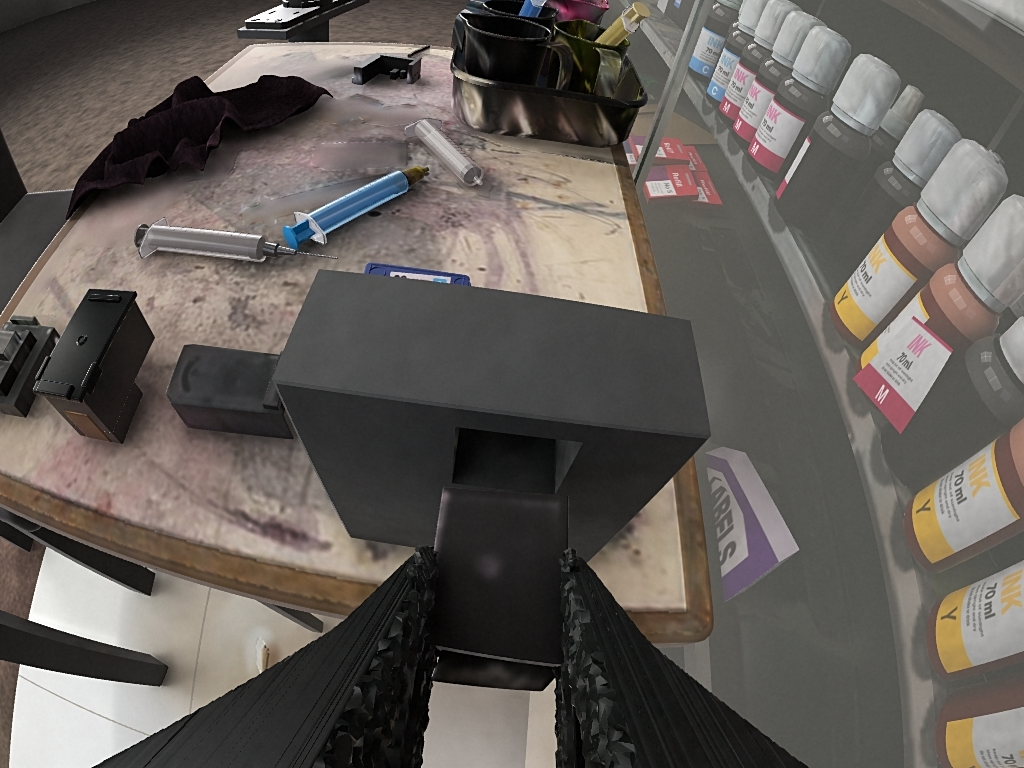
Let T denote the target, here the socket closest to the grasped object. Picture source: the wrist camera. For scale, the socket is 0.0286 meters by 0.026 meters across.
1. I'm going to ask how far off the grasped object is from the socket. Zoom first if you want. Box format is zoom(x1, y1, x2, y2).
zoom(300, 298, 770, 768)
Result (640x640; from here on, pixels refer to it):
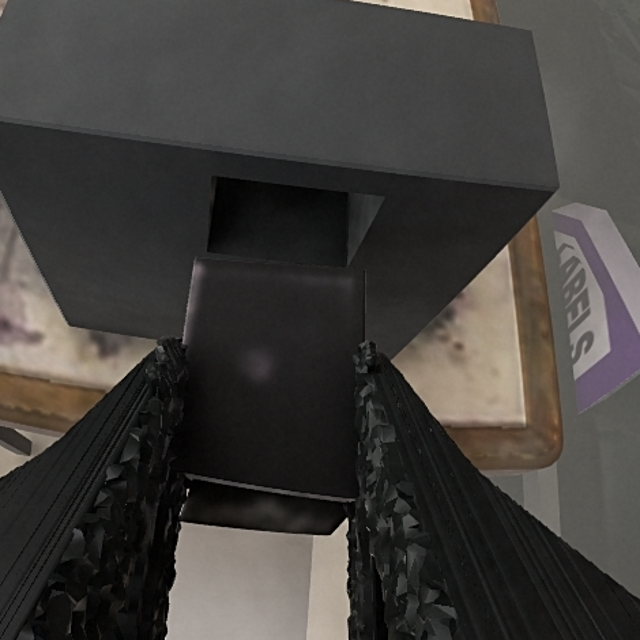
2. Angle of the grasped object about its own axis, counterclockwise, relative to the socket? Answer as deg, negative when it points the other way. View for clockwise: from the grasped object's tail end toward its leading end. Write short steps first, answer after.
Across its leading end, its midline runs from [205, 287] to [357, 298]
Matched to the socket, that would run from [204, 284] to [356, 302]
So it's rolled about 8° counterclockwise
=> 8
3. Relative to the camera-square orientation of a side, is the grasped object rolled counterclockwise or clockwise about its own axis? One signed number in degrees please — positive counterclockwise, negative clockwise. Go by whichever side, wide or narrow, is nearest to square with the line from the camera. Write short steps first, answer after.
Across its leading end, its midline runs from [205, 287] to [357, 298]
Square to the camera, that would run from [205, 286] to [357, 300]
So it's rolled about 3° counterclockwise
=> 3
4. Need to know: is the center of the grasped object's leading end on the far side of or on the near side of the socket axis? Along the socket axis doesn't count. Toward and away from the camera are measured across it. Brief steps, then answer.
Leading end at [281, 293], socket at [287, 227]
Gap along the axis ≈ 11.0 mm
Pushed straight in, it lands at [286, 232]
Its miss has a component of 5.1 px to the far side
Scale that way ≈ 2.59 px/mm
Offset = 5.1 / 2.59 = 2.0 mm
=> Far side
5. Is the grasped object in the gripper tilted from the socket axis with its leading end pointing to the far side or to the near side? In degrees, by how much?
1° to the near side
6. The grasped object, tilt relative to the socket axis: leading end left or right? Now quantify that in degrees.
1° right
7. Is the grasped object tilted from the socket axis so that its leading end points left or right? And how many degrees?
1° right
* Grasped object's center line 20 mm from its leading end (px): [270, 415]
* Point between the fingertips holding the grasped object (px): [271, 375]
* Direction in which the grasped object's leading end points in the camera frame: [0.08, -0.83, 0.56]
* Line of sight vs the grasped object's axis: 71°
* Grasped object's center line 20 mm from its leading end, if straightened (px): [271, 415]
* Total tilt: 1°
